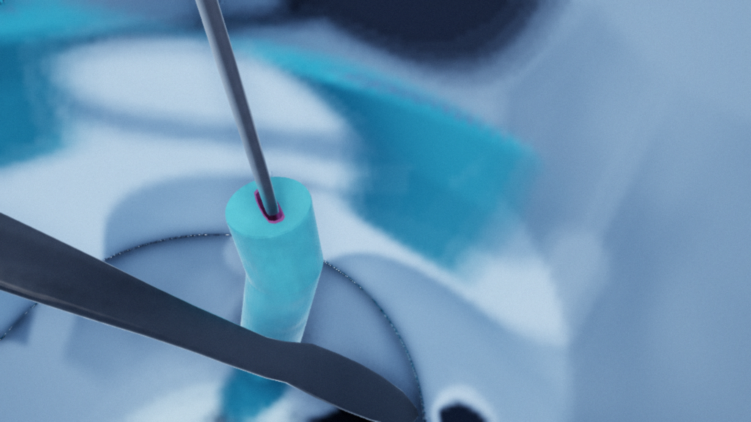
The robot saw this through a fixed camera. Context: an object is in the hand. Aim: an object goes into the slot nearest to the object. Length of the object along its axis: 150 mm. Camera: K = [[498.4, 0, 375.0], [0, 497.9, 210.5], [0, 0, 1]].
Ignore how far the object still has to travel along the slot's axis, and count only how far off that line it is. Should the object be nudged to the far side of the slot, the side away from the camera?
Yes
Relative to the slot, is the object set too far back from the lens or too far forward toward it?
Too far forward toward the lens, 2.8 mm.
